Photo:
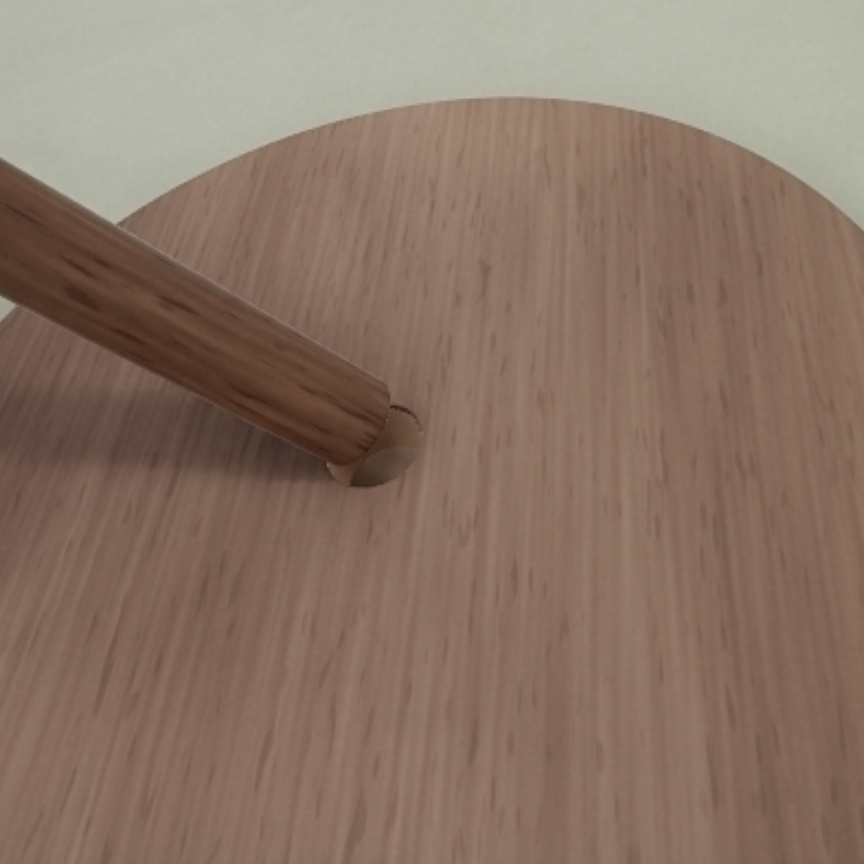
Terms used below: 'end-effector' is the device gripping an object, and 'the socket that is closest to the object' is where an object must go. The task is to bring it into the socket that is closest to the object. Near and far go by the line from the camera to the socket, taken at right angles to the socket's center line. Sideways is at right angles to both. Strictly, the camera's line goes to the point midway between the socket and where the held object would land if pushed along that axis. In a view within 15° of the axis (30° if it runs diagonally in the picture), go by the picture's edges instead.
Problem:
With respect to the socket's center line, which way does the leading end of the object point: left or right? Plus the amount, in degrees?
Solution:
30 degrees right

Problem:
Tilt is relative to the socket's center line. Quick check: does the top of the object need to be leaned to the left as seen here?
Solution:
No.

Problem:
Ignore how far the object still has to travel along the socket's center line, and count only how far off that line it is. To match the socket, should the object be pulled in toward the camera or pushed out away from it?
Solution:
Pushed out

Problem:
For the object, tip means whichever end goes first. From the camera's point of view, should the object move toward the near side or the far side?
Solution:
Toward the far side.
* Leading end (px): (361, 424)
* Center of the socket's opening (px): (372, 443)
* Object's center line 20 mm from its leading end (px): (224, 350)
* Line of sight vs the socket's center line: 39 degrees
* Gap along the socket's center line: 5 mm
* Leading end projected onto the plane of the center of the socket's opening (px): (373, 447)
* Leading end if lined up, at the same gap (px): (360, 419)
